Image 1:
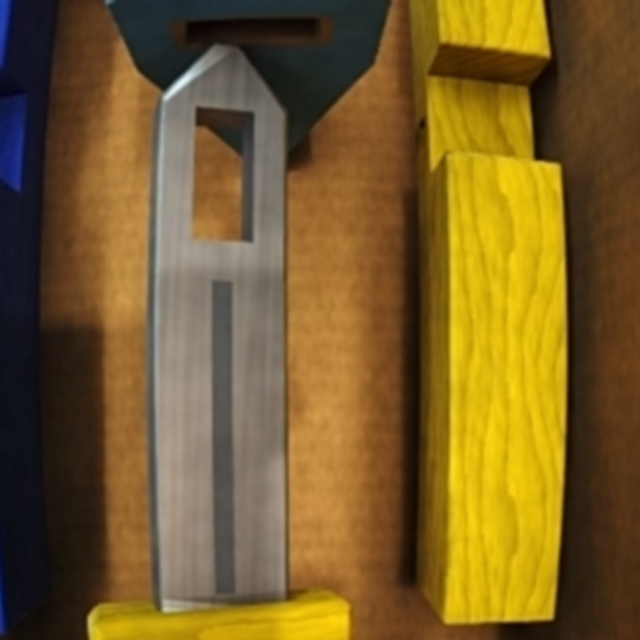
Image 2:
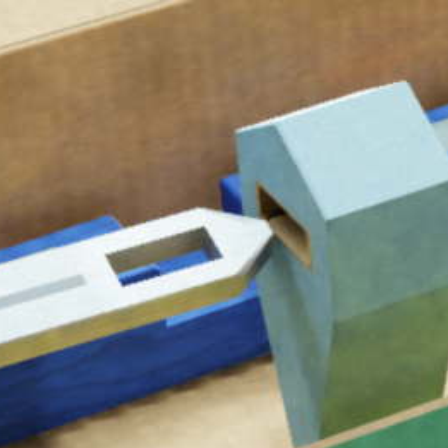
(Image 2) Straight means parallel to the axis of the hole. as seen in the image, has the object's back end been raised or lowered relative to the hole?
it's been raised.

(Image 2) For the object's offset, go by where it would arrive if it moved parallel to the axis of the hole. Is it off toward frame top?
No

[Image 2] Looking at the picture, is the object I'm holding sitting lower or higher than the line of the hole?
lower

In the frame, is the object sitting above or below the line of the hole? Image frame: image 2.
Below

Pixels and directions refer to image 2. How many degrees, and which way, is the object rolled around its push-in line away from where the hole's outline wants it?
18° clockwise.

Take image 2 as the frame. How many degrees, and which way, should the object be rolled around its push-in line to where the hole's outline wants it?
18° counterclockwise.

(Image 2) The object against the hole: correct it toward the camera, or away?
toward the camera

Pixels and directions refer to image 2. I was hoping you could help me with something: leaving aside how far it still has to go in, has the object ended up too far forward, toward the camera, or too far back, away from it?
back
